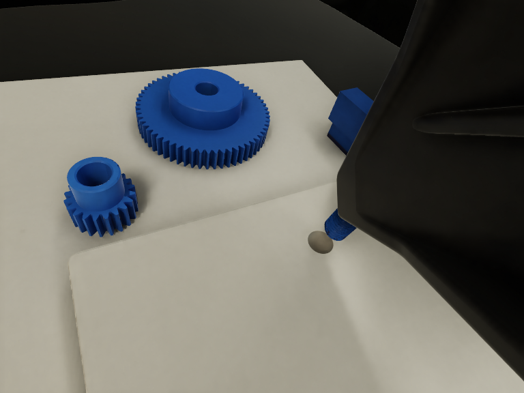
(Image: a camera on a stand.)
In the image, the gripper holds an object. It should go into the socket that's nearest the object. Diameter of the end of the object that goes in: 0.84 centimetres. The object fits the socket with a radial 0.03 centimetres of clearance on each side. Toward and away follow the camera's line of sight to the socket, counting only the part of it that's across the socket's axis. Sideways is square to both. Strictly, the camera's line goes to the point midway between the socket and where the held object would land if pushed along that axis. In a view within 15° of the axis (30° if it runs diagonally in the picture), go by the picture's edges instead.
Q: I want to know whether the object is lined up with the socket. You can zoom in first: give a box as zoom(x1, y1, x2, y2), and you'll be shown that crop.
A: zoom(290, 160, 390, 260)
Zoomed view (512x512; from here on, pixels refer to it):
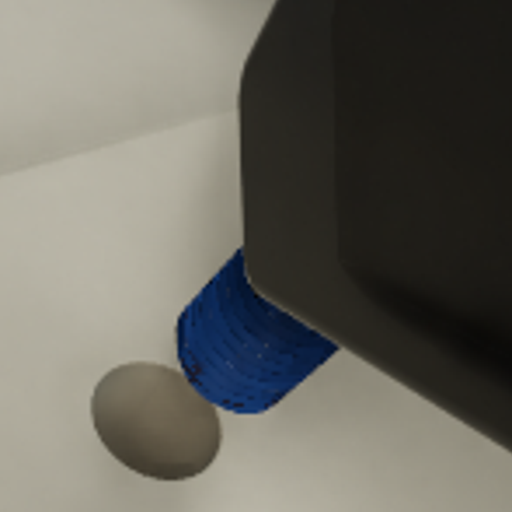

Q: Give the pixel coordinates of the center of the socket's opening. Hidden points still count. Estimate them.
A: (157, 418)

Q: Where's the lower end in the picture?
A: (232, 353)

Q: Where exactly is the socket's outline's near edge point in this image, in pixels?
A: (126, 464)

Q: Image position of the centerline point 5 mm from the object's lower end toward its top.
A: (265, 320)

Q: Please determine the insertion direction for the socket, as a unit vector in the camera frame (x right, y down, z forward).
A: [-0.19, 0.62, 0.76]

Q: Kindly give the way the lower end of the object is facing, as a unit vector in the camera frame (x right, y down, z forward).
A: [-0.21, 0.48, 0.85]

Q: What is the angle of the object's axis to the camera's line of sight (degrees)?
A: 34.4 deg

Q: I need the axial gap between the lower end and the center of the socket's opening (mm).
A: 8.5 mm

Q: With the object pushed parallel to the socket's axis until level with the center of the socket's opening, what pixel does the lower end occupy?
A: (187, 421)

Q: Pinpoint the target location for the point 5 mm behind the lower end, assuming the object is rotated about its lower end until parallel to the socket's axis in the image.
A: (261, 309)

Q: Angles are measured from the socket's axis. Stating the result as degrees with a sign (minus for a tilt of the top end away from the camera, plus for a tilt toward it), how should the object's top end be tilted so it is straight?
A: -6.9°

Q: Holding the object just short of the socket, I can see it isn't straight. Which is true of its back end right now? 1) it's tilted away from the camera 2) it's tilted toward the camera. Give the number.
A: 2

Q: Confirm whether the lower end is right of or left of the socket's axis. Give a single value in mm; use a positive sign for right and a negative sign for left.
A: 1.8

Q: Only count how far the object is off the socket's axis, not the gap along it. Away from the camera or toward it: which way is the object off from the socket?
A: away
